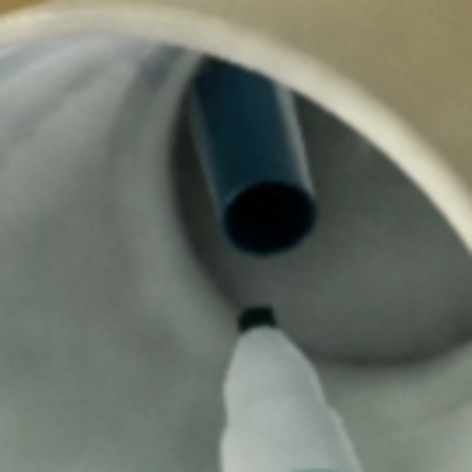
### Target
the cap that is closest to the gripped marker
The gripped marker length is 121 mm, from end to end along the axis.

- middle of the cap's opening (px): [268, 218]
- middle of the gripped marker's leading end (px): [258, 309]
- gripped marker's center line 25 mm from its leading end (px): [288, 441]
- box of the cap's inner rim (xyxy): [223, 181, 312, 253]
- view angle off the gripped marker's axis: 42°
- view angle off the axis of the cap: 38°
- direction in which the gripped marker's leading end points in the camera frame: [-0.14, -0.73, 0.67]
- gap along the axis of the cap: 12.3 mm
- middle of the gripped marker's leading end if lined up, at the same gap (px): [282, 271]
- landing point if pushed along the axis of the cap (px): [246, 255]
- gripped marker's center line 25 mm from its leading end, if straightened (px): [287, 441]

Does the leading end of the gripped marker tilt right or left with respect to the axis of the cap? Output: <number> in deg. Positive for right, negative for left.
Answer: 0

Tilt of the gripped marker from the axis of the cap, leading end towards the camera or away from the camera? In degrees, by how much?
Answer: 0°

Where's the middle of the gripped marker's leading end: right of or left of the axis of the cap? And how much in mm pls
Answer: left, 4.3 mm

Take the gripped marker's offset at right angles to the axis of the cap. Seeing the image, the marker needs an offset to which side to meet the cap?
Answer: The right

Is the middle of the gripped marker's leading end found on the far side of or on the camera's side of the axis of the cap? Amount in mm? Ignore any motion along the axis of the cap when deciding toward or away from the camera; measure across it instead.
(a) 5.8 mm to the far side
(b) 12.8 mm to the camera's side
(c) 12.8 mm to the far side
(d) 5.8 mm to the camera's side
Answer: a
